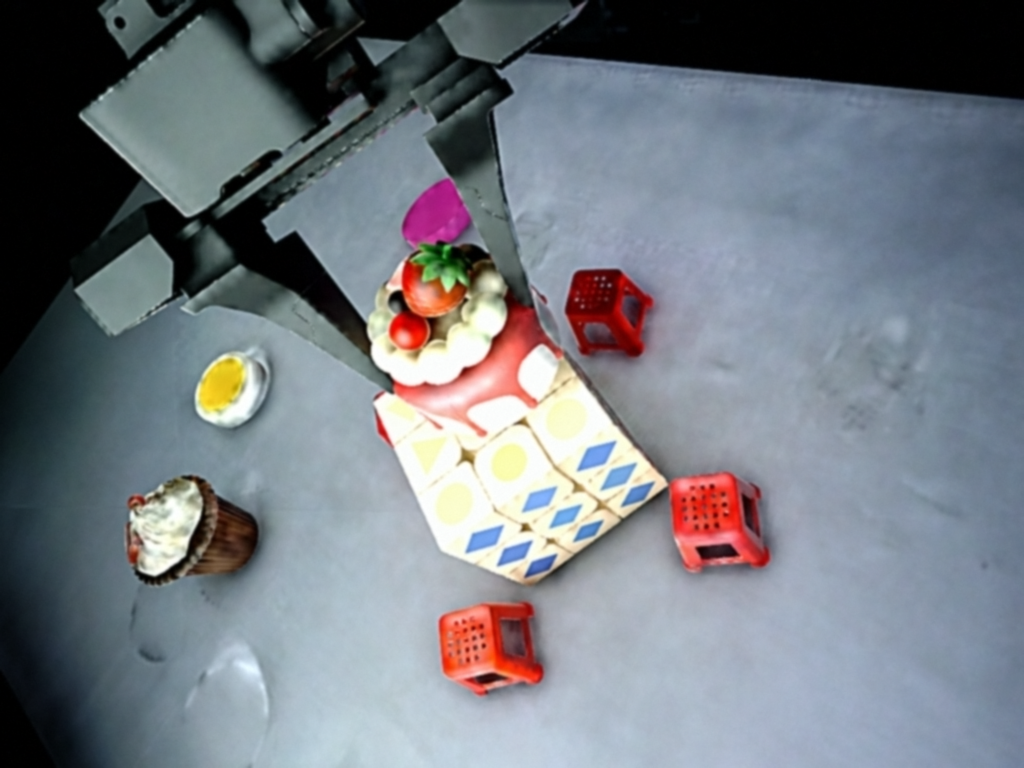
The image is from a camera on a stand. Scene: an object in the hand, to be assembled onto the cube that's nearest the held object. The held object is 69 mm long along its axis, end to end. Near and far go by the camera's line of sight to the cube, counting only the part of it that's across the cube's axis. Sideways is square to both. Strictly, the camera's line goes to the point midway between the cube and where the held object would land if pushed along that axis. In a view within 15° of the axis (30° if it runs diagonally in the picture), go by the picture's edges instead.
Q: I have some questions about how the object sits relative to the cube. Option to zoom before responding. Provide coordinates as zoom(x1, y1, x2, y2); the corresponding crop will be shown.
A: zoom(150, 80, 740, 670)
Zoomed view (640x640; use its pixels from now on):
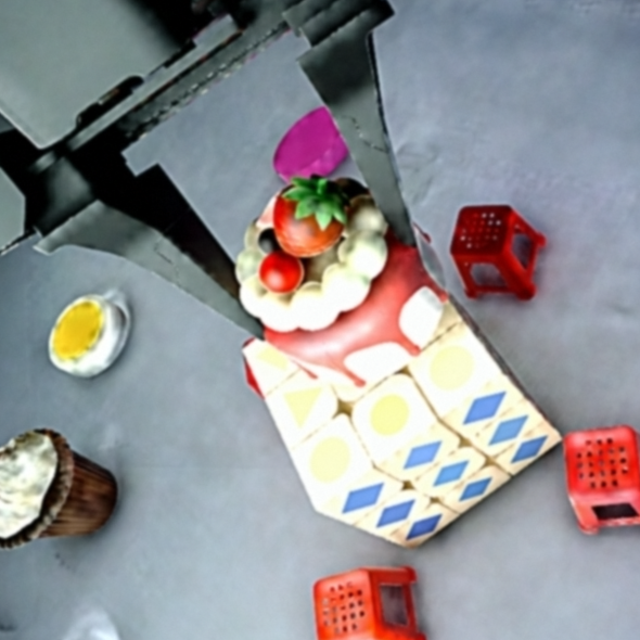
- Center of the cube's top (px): [358, 359]
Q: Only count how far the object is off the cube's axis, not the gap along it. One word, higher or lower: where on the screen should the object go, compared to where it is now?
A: lower
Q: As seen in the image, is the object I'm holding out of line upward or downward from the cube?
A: upward
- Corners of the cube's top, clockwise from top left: [239, 349], [395, 225], [502, 372], [315, 512]
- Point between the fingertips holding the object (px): [344, 288]
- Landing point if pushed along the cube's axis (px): [392, 327]
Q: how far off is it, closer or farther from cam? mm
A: closer, 2.7 mm
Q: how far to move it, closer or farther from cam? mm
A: farther, 2.7 mm
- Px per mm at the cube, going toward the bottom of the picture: 2.5
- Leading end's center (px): [365, 302]
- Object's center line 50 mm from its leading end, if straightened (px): [294, 237]
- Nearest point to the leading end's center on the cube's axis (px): [329, 337]
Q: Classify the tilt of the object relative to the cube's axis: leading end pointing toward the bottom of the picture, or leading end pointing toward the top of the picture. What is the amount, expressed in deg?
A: 0°
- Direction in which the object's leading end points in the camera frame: [0.44, 0.40, 0.80]
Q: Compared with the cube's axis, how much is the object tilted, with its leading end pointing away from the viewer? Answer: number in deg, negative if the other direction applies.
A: 0
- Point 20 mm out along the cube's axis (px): [333, 340]
